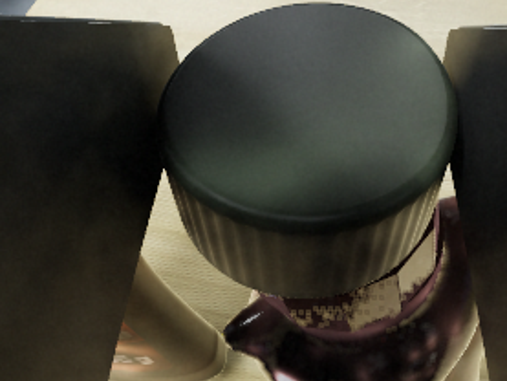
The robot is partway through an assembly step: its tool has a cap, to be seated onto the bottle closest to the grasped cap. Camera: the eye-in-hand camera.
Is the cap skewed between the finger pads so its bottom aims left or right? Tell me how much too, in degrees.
0.2° left
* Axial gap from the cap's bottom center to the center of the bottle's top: 5 mm
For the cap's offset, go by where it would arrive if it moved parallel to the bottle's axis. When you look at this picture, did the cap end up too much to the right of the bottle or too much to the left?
left
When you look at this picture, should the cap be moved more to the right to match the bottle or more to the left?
right
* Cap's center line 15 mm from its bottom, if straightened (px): (286, 113)
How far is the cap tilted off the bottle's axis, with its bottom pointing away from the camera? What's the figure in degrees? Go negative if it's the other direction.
4.9
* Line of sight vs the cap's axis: 30.8°
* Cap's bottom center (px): (307, 177)
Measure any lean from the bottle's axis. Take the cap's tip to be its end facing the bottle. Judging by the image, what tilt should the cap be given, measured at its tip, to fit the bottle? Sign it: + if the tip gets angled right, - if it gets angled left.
8.2°
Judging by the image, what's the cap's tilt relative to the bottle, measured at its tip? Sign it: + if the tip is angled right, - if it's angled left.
-8.2°
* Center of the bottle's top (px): (327, 195)
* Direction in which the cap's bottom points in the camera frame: [-0.01, 0.66, 0.75]
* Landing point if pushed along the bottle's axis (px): (313, 196)
